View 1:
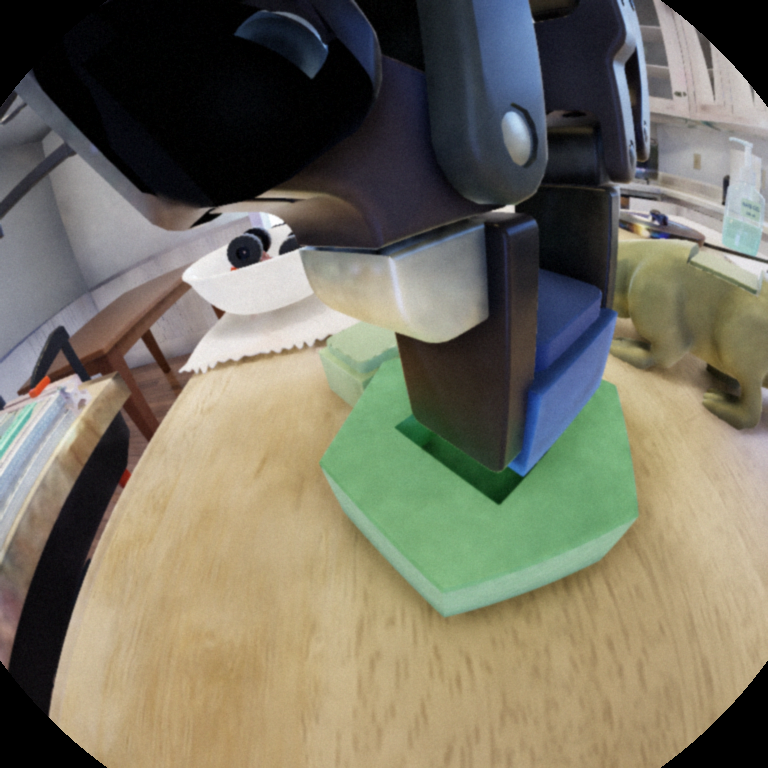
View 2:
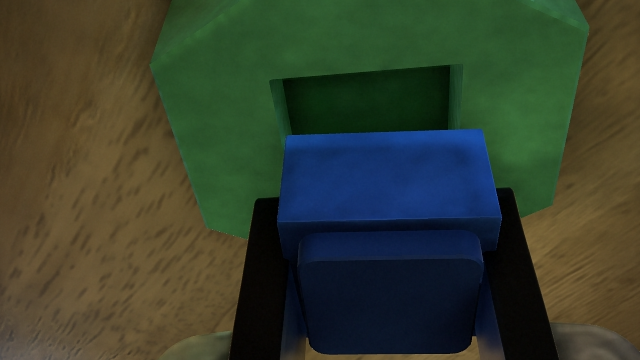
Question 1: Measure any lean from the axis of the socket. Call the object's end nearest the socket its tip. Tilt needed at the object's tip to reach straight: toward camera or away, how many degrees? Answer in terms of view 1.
Toward, 1.7°

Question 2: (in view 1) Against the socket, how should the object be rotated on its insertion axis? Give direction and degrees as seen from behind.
Anticlockwise 1.8°

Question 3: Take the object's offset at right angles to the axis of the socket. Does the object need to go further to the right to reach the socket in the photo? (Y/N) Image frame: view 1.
N

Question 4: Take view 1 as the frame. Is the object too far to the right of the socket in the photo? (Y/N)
Y
